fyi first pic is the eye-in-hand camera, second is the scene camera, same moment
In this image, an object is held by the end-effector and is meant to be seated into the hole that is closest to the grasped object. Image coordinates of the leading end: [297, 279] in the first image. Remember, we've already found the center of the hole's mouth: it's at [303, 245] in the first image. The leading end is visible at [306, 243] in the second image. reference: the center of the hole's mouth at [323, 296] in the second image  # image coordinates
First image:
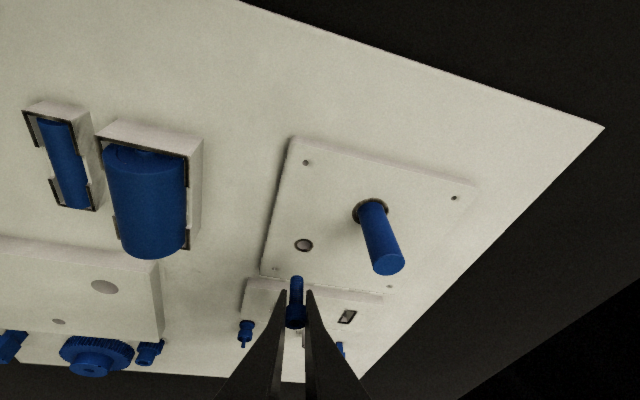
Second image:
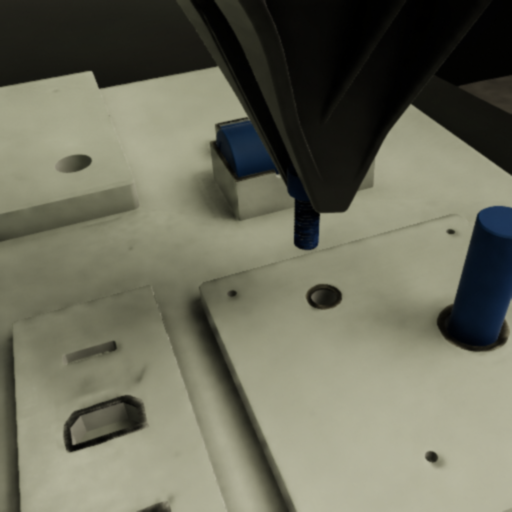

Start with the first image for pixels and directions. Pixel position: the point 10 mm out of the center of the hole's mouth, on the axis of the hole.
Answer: [303, 257]

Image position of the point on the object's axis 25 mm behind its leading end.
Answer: [295, 318]

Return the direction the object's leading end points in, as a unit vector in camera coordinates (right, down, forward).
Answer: [-0.04, -0.58, 0.81]

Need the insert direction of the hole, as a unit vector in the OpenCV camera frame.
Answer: [-0.03, -0.61, 0.79]

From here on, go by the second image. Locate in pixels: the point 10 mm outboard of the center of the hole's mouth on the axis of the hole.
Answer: [324, 274]

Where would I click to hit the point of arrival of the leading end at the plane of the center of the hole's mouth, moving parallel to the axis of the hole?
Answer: [306, 296]

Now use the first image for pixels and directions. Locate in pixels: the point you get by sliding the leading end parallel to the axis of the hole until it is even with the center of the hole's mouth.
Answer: [298, 250]

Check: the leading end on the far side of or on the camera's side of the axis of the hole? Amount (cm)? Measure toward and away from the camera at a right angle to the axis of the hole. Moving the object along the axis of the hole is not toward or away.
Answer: far side, 0.47 cm

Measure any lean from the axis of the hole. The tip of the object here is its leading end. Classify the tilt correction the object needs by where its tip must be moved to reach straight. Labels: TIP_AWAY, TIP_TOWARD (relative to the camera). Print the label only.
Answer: TIP_TOWARD

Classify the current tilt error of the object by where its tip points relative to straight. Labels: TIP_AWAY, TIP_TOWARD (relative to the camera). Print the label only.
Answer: TIP_AWAY
